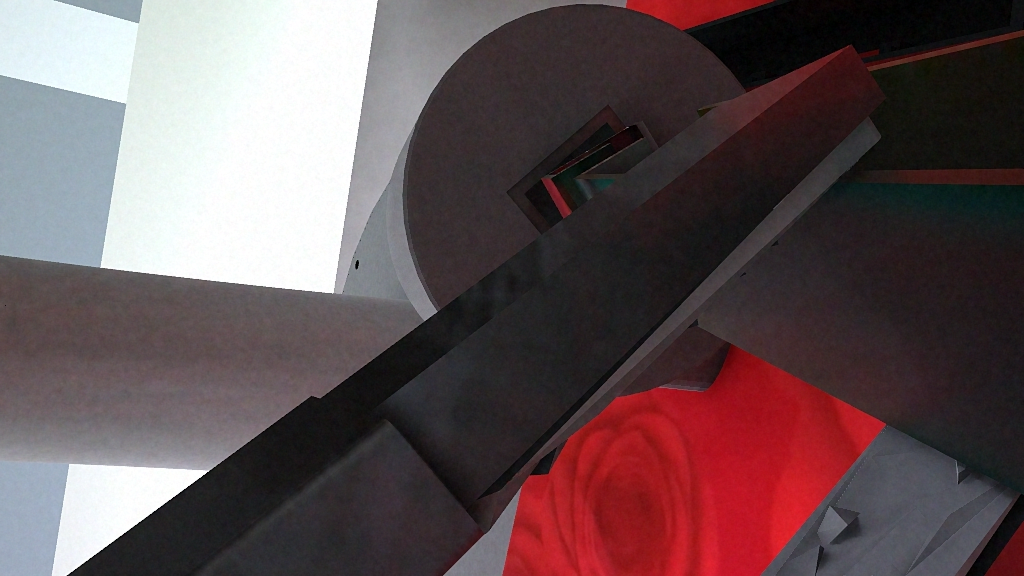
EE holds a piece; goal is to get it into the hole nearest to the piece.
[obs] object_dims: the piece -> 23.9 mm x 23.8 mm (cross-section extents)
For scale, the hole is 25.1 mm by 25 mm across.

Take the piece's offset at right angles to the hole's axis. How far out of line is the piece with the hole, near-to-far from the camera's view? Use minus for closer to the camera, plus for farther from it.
+2 mm
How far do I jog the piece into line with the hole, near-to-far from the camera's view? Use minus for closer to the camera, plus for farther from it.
-2 mm
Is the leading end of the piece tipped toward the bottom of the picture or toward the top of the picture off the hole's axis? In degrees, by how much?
up, 5 degrees
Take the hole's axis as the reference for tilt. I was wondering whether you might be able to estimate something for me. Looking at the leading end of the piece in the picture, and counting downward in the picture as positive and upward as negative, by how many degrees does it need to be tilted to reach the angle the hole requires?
+5°
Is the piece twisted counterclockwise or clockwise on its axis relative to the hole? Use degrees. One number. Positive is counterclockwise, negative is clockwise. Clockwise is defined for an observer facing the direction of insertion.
-10
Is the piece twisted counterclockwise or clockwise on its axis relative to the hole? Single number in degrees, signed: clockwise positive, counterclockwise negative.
10
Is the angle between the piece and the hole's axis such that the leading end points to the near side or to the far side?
far side
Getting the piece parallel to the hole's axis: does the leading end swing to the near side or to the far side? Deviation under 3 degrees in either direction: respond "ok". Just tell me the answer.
near side
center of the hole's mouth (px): (601, 201)
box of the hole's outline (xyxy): [523, 122, 675, 280]
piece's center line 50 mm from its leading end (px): (689, 206)
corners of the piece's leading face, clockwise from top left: (540, 178), (635, 122), (686, 217), (594, 272)
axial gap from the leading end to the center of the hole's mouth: 0.4 cm
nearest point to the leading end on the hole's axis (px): (607, 199)
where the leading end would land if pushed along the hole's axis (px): (608, 200)
